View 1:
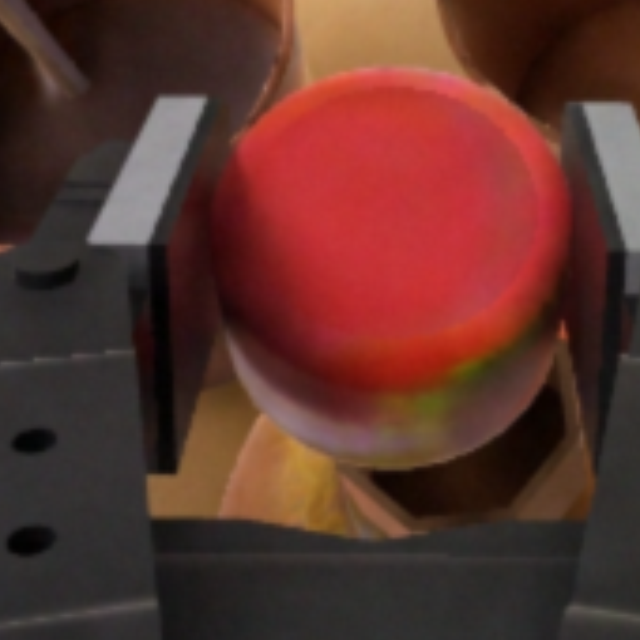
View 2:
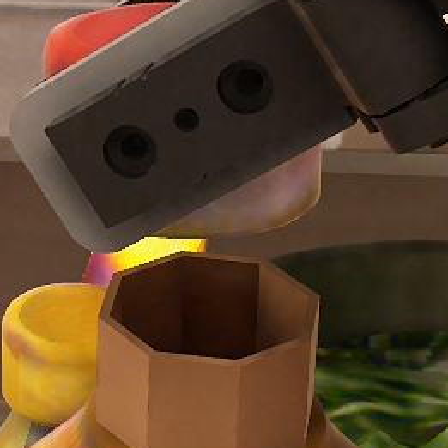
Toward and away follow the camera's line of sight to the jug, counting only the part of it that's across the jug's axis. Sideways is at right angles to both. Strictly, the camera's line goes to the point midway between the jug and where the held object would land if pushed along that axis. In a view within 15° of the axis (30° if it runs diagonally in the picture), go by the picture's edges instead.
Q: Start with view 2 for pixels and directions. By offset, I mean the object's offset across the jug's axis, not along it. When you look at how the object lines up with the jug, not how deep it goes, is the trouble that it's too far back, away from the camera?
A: No

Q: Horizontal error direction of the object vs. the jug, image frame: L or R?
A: L

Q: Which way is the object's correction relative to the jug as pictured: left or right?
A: Right

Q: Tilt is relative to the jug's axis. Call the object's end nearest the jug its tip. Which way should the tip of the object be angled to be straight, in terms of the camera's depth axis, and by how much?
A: Away from the camera, 10°

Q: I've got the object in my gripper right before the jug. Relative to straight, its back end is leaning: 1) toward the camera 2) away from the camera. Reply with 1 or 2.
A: 2

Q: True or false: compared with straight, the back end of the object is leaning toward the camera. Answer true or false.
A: false
